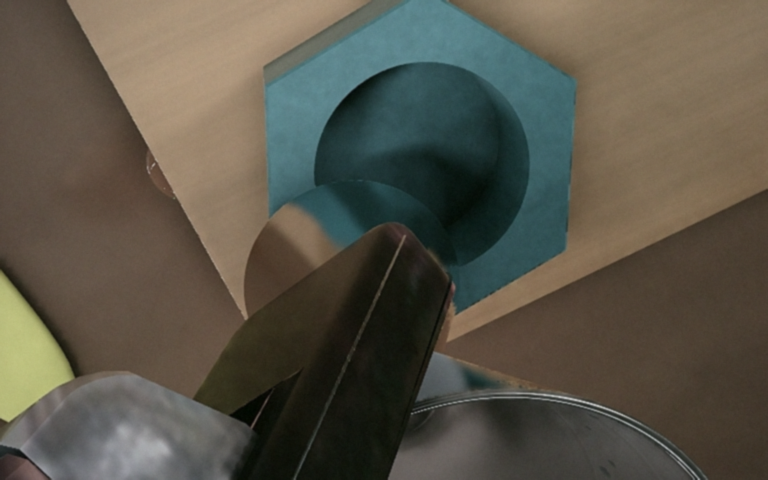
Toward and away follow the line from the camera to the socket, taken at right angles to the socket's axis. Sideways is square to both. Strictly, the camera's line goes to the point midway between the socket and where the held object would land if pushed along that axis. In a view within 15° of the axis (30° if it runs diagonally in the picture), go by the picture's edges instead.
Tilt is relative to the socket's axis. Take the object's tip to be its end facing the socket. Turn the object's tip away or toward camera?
toward
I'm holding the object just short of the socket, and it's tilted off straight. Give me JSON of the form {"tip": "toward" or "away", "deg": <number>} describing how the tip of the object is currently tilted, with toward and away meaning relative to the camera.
{"tip": "away", "deg": 4}
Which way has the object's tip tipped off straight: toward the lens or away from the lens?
Away from the lens, by 4°.
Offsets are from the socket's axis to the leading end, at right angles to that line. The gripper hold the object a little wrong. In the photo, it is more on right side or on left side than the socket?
Left side
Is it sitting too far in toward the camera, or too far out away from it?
Too far out away from it
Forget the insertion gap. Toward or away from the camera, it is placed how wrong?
Too far away from the camera
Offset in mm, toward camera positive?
-13.8 mm
